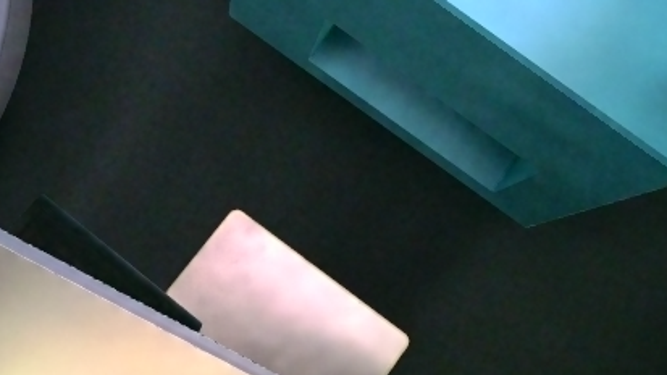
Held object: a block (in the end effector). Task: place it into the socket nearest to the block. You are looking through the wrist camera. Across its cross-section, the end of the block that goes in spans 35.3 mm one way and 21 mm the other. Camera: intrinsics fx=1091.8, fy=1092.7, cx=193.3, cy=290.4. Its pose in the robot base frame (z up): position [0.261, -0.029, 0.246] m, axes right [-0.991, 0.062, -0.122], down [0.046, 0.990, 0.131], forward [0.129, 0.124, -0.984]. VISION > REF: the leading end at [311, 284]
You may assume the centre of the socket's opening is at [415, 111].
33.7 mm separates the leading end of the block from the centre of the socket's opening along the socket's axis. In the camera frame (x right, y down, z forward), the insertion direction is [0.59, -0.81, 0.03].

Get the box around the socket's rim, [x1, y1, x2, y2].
[307, 18, 541, 192]
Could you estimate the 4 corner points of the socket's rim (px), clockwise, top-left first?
[325, 18], [541, 172], [493, 192], [307, 59]
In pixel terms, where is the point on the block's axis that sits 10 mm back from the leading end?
[276, 331]
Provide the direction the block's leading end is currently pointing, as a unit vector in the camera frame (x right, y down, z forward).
[0.61, -0.77, 0.21]
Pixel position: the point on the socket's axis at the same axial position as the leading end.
[298, 274]
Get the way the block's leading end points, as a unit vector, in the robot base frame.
[-0.61, -0.70, -0.38]
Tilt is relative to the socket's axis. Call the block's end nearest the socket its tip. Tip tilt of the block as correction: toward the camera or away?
As correction, the tip should be tilted 11° toward the camera.
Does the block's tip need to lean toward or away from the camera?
It needs to lean toward the camera.
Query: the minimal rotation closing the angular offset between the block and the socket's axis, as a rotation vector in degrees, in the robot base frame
[-9, 6, 2]
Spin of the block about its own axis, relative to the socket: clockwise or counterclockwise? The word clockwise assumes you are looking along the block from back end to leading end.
Counterclockwise
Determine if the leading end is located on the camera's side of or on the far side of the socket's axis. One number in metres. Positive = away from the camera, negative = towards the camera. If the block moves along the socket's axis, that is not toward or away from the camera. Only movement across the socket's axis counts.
0.0002
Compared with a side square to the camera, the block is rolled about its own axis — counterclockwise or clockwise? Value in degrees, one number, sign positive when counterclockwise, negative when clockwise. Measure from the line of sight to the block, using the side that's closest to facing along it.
-2
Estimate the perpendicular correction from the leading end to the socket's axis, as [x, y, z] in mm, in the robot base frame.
[2.2, -1.8, 0.1]
